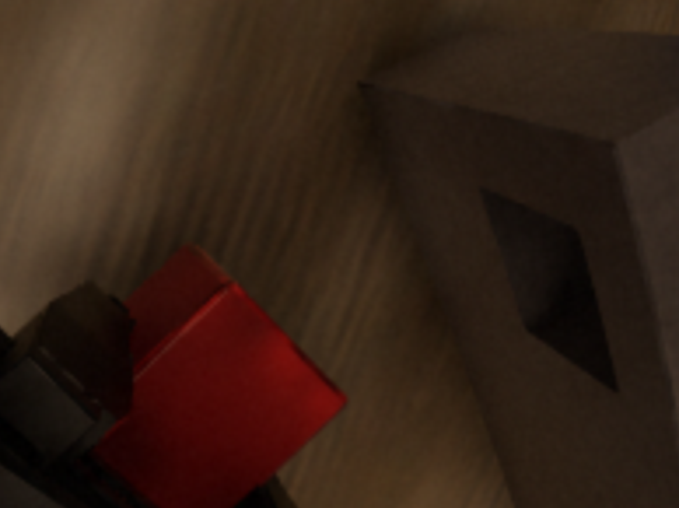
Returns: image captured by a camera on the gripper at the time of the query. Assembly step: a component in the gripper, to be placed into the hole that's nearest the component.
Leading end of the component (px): (267, 315)
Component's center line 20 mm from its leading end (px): (184, 394)
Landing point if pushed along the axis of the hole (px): (480, 205)

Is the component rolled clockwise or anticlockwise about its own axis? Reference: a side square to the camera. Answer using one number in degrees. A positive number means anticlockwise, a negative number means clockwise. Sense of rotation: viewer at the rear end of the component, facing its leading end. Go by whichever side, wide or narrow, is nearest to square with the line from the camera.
-24.4
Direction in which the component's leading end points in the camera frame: [0.72, -0.68, 0.13]

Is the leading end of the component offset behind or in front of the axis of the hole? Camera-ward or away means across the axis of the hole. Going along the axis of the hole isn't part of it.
Behind

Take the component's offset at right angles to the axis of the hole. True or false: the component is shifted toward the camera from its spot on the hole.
False
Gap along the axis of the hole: 43.8 mm

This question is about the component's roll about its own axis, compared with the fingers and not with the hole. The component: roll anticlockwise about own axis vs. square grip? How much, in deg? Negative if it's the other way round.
-5.1
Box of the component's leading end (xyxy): [191, 236, 353, 402]
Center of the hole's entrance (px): (547, 286)

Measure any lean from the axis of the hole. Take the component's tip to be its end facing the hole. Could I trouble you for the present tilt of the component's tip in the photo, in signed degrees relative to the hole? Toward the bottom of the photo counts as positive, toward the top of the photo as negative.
-16.8°

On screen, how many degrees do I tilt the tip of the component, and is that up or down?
16.8°, down
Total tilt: 17.0°
